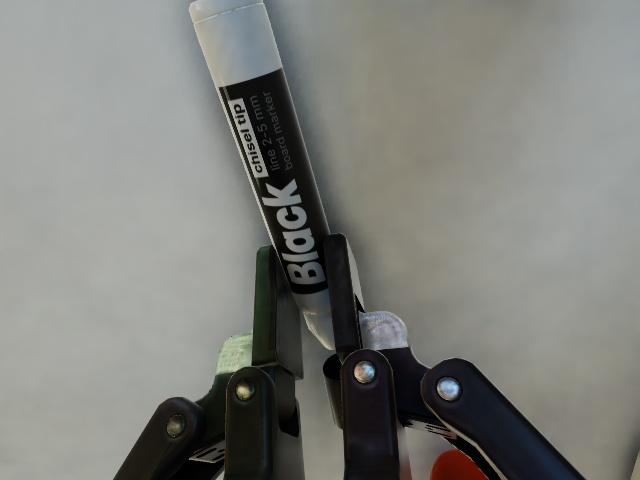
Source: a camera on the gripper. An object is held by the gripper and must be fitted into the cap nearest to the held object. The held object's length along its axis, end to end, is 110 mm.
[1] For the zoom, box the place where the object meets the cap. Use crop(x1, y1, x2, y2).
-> crop(250, 210, 450, 410)
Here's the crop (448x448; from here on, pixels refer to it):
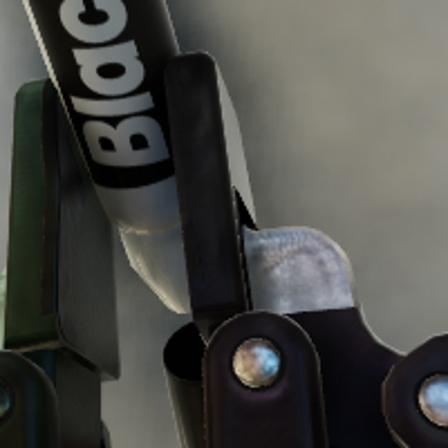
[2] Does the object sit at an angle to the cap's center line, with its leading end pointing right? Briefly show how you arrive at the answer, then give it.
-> Leading end at (190, 294)
50 mm back along its center line: (99, 16)
If it were straight, that would be at (108, 7)
The difference has a component of 10.6 px left
At about 7.42 px/mm, that's 10.6 / 7.42 = 1.4 mm
Its back end leans asin(1.4 / 50) = 2° that way, so its leading end points right
Final answer: yes
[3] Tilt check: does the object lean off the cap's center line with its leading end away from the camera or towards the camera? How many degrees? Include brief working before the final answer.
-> If it were straight, the object would be seen about 52° from end-on
It's seen about 50° from end-on
Its back end leans 52 - 50 = 2° towards the camera, so its leading end points away from the camera
Final answer: away, 2 degrees
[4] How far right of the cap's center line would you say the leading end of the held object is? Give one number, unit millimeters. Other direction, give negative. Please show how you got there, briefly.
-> Leading end at (190, 294), cap at (207, 348)
Gap along the axis ≈ 11.3 mm
Pushed straight in, it lands at (205, 349)
Its miss has a component of 2.0 px left
Scale that way ≈ 6.16 px/mm
Offset = 2.0 / 6.16 = 0.3 mm
Final answer: -0.3
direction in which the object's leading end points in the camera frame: [0.26, 0.85, 0.45]
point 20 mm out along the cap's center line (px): (179, 249)
